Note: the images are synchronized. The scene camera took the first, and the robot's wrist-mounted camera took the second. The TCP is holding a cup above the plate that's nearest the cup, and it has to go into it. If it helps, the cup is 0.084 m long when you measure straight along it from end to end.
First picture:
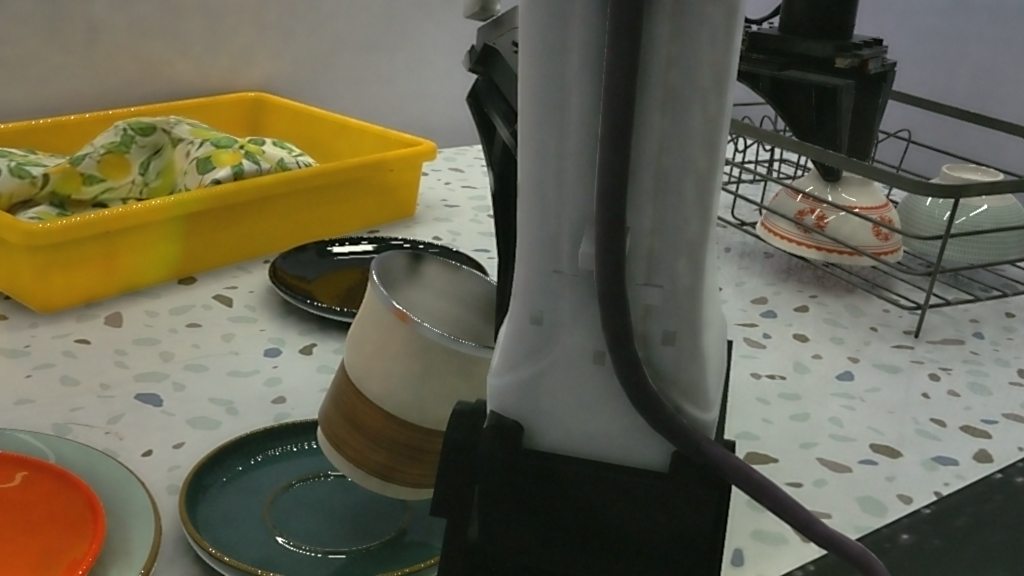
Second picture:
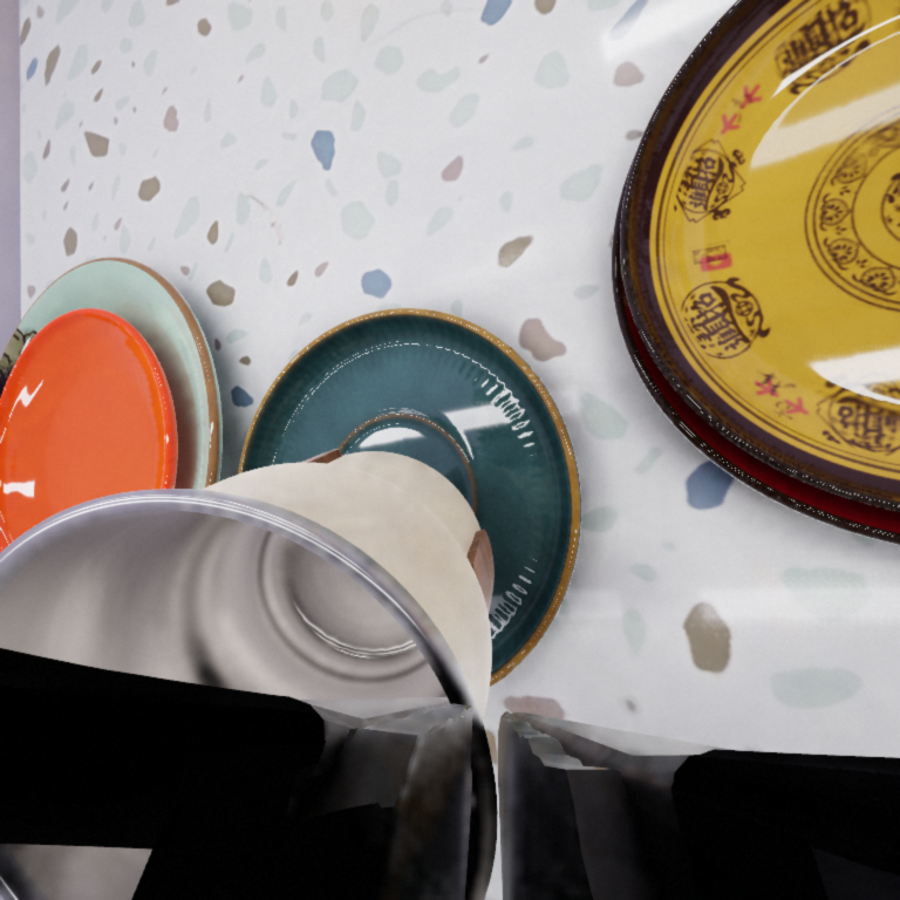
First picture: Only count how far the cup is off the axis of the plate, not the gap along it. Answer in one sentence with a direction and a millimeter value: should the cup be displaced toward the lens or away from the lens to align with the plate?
It should be displaced 6.7 mm away from the lens.
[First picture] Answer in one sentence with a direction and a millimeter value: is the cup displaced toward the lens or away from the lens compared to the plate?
It is displaced 6.7 mm toward the lens.
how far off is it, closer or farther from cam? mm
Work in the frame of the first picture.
closer, 6.7 mm
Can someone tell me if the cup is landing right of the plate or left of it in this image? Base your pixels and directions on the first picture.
It's landing right of it.
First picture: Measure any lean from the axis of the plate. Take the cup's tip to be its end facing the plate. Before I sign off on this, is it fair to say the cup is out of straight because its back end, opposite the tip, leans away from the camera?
No
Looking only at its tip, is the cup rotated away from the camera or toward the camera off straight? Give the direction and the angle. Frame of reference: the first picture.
Away from the camera, 4°
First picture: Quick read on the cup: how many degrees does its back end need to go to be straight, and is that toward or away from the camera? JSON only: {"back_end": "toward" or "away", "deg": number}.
{"back_end": "away", "deg": 4}
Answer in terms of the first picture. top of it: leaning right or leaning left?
right
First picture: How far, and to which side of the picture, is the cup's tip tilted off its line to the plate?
19° to the left
